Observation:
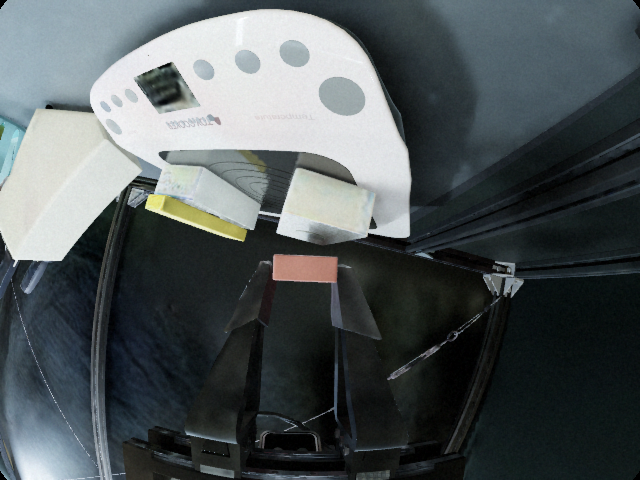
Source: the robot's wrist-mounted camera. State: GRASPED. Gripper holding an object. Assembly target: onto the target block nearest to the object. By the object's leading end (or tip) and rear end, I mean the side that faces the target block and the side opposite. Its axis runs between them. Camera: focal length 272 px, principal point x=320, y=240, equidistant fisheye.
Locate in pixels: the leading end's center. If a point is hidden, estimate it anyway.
x=305, y=254
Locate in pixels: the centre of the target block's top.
x=310, y=236
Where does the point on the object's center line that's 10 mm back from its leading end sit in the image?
x=305, y=274
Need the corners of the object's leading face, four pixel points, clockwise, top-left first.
x=273, y=252, x=338, y=255, x=324, y=256, x=287, y=254
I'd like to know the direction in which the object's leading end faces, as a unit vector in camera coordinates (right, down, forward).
[0.04, -1.00, 0.06]
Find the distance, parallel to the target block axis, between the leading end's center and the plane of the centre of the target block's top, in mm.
10.5 mm
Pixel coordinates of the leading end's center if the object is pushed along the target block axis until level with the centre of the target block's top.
x=310, y=235
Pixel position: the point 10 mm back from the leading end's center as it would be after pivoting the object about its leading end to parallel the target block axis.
x=301, y=273
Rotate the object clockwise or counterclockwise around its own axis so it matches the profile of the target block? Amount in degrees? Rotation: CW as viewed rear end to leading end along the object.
clockwise, 9°
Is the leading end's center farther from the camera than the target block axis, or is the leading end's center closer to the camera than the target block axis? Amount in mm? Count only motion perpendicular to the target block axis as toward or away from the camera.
Unclear from this view: probably between 7.0 mm closer and 9.0 mm farther. I'd look again from closer, or from another side.
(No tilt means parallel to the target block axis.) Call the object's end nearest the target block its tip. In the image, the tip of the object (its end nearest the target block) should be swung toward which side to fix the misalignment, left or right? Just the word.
right
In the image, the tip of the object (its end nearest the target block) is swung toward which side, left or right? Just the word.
left
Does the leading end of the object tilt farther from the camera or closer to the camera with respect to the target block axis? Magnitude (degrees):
closer, 3°
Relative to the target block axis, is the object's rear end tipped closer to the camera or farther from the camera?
farther
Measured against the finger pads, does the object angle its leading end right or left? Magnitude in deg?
0°
